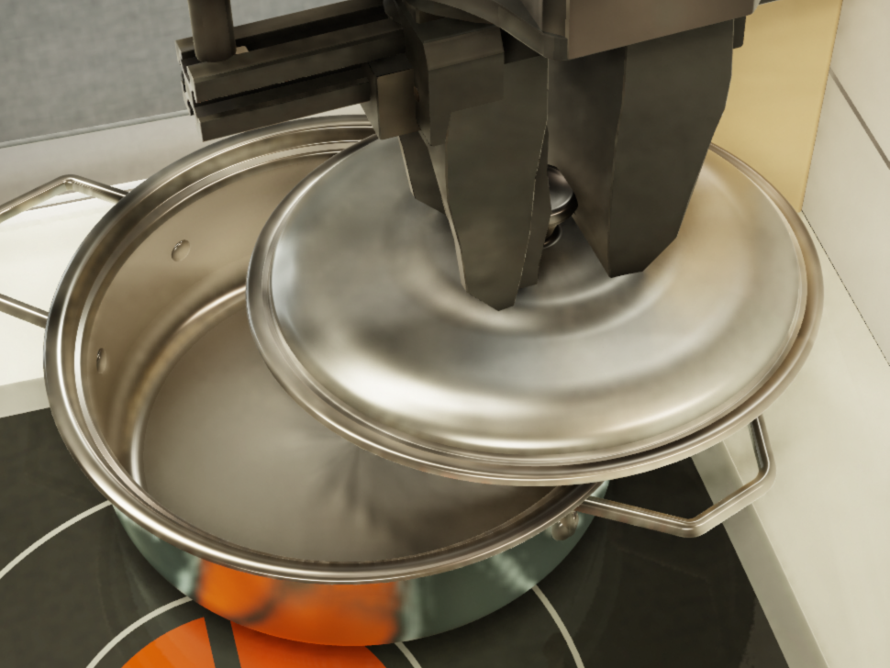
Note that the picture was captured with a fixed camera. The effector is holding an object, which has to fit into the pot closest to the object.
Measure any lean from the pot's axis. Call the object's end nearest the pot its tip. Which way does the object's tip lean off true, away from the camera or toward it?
Toward
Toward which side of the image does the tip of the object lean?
Right
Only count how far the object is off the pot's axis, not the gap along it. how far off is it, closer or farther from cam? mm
farther, 1.3 mm
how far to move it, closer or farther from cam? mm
closer, 1.3 mm
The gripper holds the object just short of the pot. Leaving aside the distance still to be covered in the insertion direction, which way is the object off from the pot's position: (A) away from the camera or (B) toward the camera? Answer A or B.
A
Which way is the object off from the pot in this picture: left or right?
right
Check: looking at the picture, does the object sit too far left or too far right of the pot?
Too far right
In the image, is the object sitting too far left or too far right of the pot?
Right
